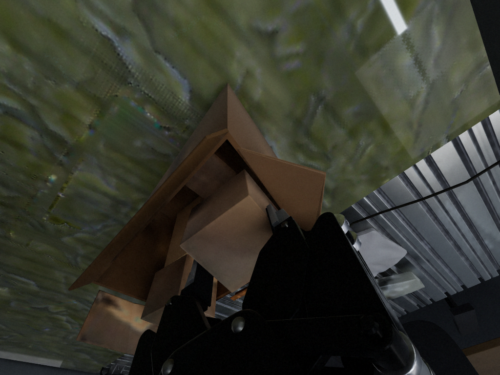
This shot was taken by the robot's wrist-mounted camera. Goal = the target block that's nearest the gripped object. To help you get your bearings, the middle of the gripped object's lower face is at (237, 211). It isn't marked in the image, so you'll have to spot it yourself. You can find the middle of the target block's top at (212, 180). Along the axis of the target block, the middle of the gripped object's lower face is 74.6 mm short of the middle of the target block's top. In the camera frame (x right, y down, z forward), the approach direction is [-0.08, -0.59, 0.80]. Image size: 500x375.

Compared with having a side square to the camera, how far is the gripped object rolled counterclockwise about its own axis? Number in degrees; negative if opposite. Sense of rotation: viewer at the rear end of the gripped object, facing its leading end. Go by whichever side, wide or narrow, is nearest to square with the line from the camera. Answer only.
36
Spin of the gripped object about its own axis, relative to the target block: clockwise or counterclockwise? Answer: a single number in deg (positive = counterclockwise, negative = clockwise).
-5
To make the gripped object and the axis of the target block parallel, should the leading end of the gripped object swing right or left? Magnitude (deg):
Left, 1°
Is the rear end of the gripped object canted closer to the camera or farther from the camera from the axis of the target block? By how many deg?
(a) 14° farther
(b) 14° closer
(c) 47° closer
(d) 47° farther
b
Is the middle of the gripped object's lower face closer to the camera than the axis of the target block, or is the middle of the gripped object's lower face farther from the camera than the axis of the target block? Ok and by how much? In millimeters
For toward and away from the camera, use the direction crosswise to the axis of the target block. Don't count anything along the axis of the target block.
Closer, 18 mm
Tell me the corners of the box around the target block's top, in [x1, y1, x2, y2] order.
[178, 151, 245, 205]
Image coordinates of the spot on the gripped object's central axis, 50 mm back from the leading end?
(239, 244)
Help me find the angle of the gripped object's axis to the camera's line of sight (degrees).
28°
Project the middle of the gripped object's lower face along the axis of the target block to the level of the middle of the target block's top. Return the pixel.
(235, 168)
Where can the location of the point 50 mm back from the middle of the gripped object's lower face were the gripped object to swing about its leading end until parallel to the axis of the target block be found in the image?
(239, 256)
